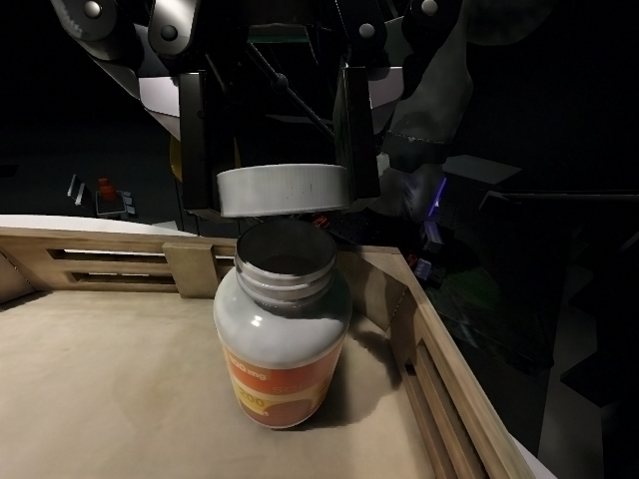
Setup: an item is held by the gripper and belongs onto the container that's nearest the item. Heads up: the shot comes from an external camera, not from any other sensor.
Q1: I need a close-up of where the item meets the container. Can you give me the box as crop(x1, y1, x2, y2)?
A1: crop(170, 160, 390, 380)
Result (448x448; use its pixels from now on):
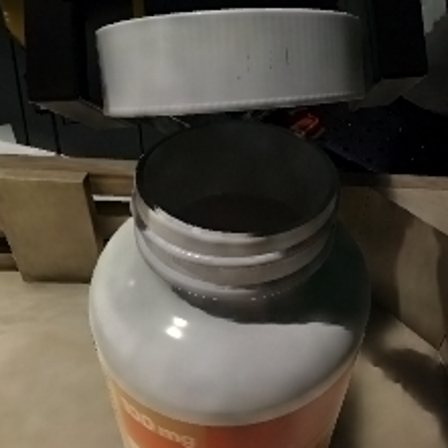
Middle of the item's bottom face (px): (240, 104)
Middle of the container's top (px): (239, 168)
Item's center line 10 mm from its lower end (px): (234, 39)
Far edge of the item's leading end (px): (246, 100)
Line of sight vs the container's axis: 54.4 degrees
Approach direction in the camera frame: [-0.11, 0.82, 0.56]
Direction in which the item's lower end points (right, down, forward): [0.07, 0.98, 0.17]
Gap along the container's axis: 12.6 mm
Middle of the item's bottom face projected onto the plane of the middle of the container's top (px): (238, 169)

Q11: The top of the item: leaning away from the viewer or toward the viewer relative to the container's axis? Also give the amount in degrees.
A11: Away, 25.3 degrees

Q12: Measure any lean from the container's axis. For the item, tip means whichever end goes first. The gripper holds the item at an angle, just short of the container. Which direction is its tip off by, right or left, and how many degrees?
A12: Right, 6.8 degrees
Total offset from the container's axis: 0.3 mm
